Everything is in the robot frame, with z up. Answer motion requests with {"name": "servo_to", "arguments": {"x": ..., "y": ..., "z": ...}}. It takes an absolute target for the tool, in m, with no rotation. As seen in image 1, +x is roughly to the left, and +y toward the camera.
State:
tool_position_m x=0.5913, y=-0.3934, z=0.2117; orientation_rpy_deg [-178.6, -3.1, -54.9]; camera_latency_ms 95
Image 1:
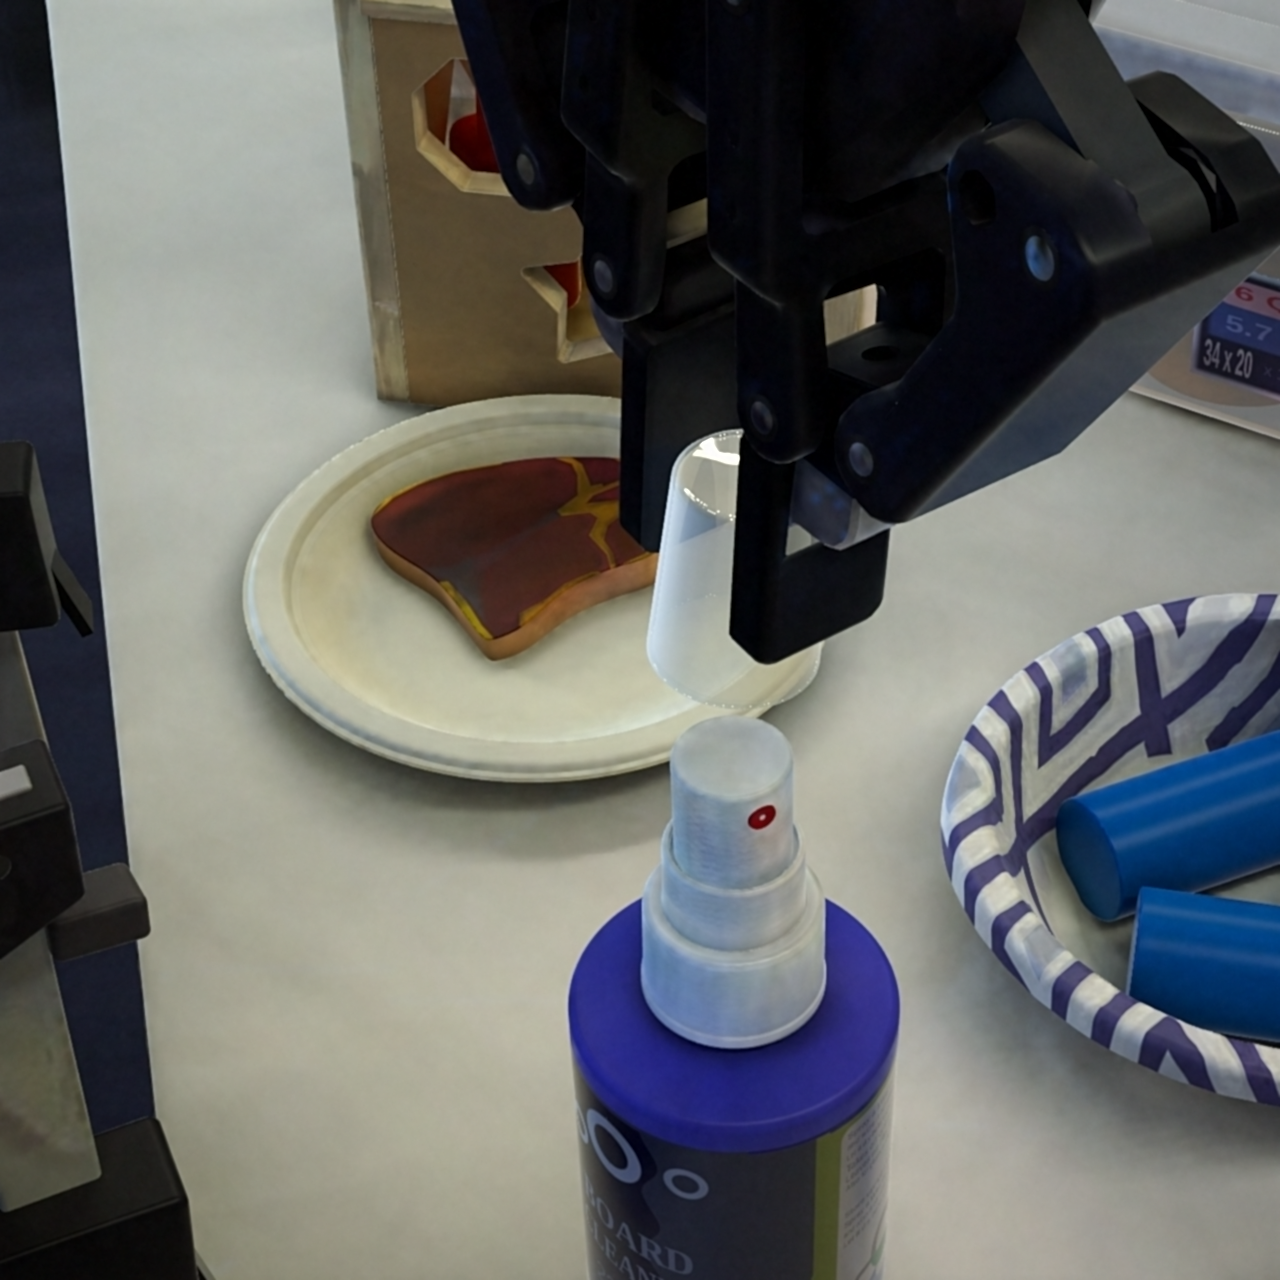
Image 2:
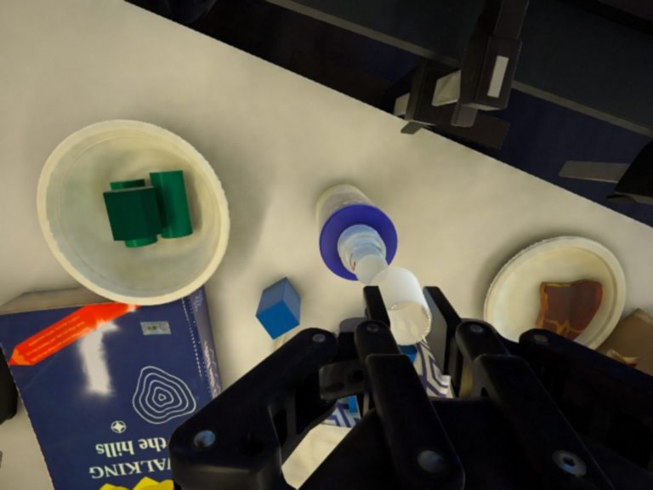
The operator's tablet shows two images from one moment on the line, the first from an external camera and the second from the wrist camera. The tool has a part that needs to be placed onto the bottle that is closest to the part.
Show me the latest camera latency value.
95 ms
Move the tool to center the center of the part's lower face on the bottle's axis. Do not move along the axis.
{"name": "servo_to", "arguments": {"x": 0.5917, "y": -0.3811, "z": 0.2117}}
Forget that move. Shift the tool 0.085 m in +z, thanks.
{"name": "servo_to", "arguments": {"x": 0.5913, "y": -0.3934, "z": 0.2967}}
